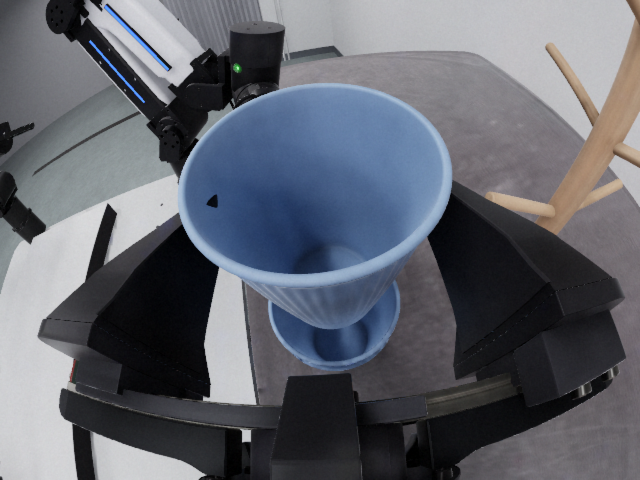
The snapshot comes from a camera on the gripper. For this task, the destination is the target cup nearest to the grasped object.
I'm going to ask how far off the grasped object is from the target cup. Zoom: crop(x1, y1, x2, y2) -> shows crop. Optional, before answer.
crop(160, 50, 500, 390)
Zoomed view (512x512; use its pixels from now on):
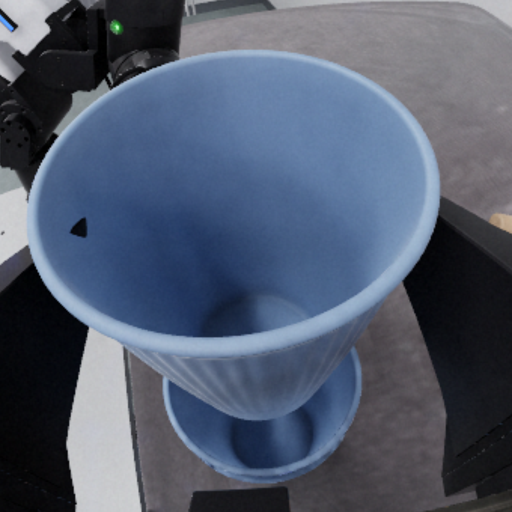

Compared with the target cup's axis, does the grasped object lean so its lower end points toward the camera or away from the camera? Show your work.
Lower end at [258, 354]
50 mm back along its center line: [248, 294]
If it were straight, that would be at [246, 286]
The difference has a component of 7.9 px toward the camera
At about 2.76 px/mm, that's 7.9 / 2.76 = 2.9 mm
Its tail end leans asin(2.9 / 50) = 3° that way, so its lower end points away from the camera
Answer: Away

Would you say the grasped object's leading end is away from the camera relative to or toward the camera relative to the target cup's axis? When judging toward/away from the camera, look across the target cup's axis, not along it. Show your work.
Lower end at [258, 354], target cup at [261, 375]
Gap along the axis ≈ 4.2 mm
Pushed straight in, it lands at [259, 358]
Its miss has a component of 17.0 px away from the camera
Scale that way ≈ 2.23 px/mm
Offset = 17.0 / 2.23 = 7.6 mm
Answer: Away
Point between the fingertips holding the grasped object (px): [234, 197]
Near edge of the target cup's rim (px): [278, 467]
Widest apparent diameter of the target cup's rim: 187 px
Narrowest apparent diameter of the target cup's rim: 172 px
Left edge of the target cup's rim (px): [168, 390]
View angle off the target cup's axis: 22°
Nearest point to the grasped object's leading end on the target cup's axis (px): [260, 371]
